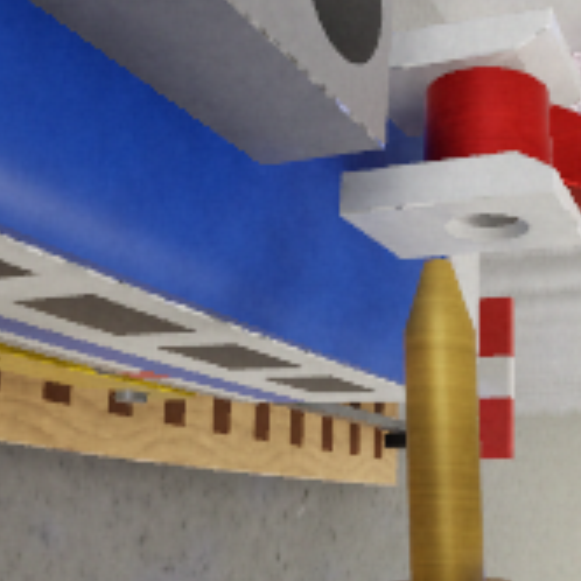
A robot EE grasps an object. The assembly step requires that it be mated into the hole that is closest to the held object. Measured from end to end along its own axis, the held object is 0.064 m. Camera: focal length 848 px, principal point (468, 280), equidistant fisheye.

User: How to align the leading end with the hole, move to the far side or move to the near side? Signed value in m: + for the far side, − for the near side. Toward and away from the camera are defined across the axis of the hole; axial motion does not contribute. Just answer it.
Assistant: 0.0176
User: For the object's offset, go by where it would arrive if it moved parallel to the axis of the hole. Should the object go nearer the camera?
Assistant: No
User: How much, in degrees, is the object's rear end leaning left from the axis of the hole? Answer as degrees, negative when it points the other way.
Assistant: -4
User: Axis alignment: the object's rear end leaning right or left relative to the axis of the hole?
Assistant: right
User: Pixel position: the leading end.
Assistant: (437, 263)
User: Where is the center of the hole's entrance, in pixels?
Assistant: (488, 226)
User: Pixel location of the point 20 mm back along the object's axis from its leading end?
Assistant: (442, 441)
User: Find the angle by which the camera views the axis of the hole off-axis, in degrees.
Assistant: 72 degrees
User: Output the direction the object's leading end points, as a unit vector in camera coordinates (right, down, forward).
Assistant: [-0.04, -0.97, 0.25]
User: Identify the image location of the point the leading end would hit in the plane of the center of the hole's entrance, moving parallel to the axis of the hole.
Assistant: (441, 177)
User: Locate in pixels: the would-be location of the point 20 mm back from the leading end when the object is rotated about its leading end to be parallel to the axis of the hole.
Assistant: (430, 441)
